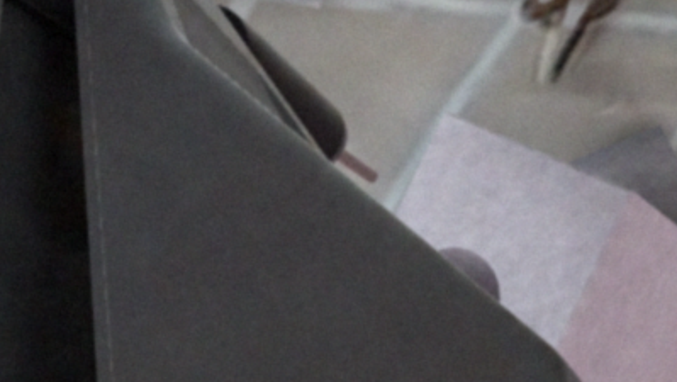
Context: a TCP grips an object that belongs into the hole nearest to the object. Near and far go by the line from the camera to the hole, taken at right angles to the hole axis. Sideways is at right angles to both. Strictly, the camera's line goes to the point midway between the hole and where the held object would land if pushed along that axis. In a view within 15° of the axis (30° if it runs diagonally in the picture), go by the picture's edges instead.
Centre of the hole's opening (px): (451,298)
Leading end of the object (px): (378,180)
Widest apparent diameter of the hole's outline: 103 px
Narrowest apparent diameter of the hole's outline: 95 px
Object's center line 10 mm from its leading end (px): (333,150)
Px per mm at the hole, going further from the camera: 8.5
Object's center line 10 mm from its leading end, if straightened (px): (336,156)
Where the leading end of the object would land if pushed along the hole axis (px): (444,218)

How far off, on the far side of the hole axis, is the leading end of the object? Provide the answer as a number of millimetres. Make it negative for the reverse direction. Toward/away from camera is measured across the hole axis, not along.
5

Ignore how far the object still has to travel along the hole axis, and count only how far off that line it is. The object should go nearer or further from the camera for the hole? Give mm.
Nearer, 5 mm.

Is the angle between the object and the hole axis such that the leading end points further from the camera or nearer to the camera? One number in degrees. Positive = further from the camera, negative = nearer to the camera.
-3

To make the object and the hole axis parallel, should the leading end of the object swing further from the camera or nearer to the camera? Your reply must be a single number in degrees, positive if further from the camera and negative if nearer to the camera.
3

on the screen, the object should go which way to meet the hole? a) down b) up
a

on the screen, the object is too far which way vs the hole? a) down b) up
b
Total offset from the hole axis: 9 mm
